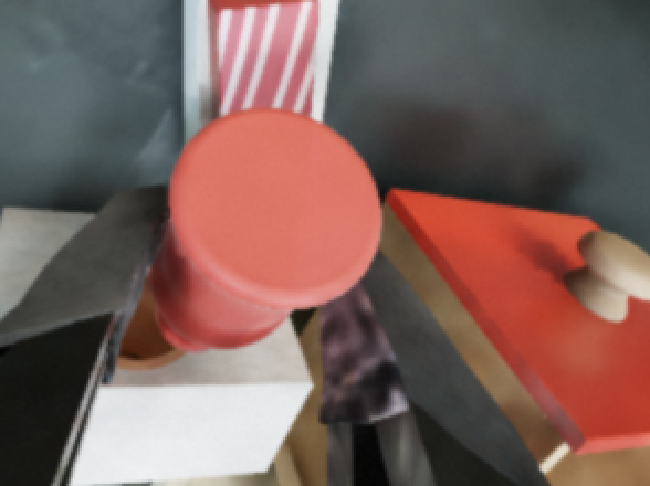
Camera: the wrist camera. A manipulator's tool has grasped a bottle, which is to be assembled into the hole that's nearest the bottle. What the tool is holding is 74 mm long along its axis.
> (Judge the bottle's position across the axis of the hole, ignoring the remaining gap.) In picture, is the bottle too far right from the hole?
Yes
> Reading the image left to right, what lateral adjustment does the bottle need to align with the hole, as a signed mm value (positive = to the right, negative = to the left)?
-14.4 mm
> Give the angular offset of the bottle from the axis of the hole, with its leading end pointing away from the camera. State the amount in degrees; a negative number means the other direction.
28
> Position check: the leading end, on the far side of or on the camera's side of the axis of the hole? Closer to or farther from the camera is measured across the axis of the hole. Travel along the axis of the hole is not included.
camera's side
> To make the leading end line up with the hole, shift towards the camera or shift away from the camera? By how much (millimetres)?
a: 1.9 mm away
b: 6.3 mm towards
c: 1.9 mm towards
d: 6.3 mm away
d
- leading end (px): [195, 309]
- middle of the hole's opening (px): [136, 310]
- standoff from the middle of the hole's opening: 14.1 mm
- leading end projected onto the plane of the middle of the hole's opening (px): [181, 346]
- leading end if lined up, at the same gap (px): [147, 273]
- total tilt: 28°
